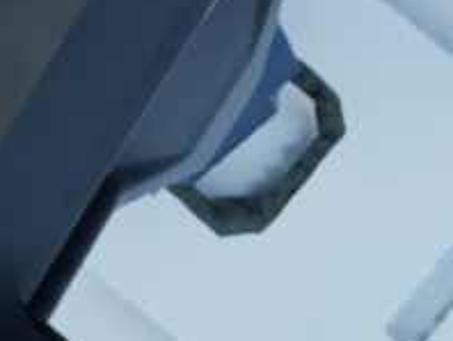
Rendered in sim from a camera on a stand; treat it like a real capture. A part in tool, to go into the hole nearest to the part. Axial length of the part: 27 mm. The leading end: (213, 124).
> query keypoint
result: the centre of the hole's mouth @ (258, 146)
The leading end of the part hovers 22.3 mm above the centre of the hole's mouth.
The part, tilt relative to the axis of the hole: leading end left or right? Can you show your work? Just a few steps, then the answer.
Leading end at (213, 124)
10 mm back along its center line: (195, 96)
If it were straight, that would be at (211, 106)
The difference has a component of 16.8 px left
At about 9.21 px/mm, that's 16.8 / 9.21 = 1.8 mm
Its rear end leans asin(1.8 / 10) = 10° that way, so its leading end points right
Final answer: Right
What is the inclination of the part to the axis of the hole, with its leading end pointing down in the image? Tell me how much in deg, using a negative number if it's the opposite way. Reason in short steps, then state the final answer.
Leading end at (213, 124)
10 mm back along its center line: (195, 96)
If it were straight, that would be at (211, 106)
The difference has a component of 10.2 px up in the image
At about 9.0 px/mm, that's 10.2 / 9.0 = 1.1 mm
Its rear end leans asin(1.1 / 10) = 6° that way, so its leading end points down in the image
Final answer: 6
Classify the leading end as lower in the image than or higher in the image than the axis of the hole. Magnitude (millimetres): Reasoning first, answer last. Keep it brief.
Leading end at (213, 124), hole at (258, 146)
Gap along the axis ≈ 22.3 mm
Pushed straight in, it lands at (216, 159)
Its miss has a component of 13.3 px down in the image
Scale that way ≈ 7.9 px/mm
Offset = 13.3 / 7.9 = 1.7 mm
Final answer: Lower, 1.7 mm
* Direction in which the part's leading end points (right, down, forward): [0.13, 0.35, 0.93]
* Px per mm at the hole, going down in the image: 7.9
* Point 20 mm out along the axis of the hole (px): (259, 114)
